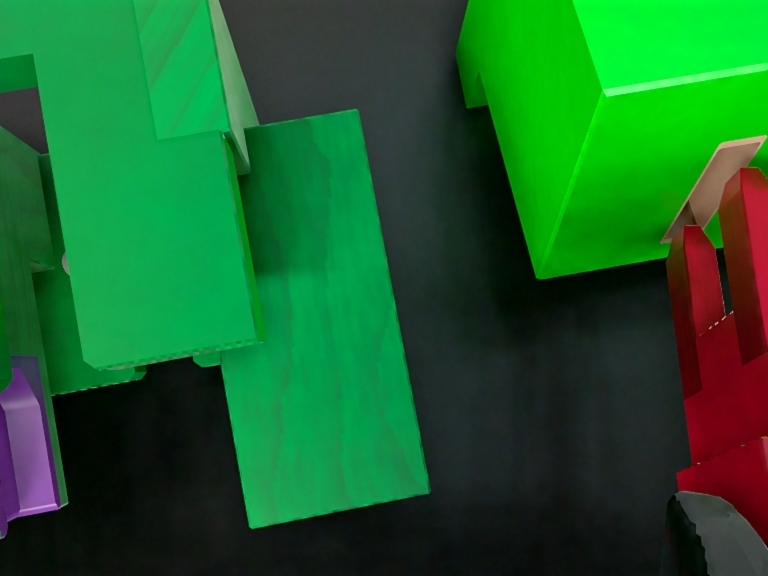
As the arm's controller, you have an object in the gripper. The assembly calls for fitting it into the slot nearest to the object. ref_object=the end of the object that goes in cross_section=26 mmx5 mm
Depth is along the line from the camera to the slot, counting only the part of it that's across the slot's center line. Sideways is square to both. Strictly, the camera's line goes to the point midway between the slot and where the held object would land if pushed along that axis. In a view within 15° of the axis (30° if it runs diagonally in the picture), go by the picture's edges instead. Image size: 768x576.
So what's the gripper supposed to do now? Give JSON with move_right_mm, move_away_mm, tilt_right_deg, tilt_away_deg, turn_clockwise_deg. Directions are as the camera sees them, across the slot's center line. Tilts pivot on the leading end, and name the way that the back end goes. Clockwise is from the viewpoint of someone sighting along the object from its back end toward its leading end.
{"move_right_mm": 0.0, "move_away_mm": -0.2, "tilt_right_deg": 10, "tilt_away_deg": 1, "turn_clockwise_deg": -5}
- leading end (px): [712, 204]
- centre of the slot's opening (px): [708, 195]
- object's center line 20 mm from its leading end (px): [733, 338]
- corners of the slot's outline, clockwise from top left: [719, 148], [761, 141], [699, 233], [663, 239]
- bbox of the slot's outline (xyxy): [663, 141, 761, 239]
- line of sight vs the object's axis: 66.6 degrees
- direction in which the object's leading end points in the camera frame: [-0.02, -0.94, 0.34]
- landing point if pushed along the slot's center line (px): [708, 195]
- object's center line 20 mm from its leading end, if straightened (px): [759, 333]
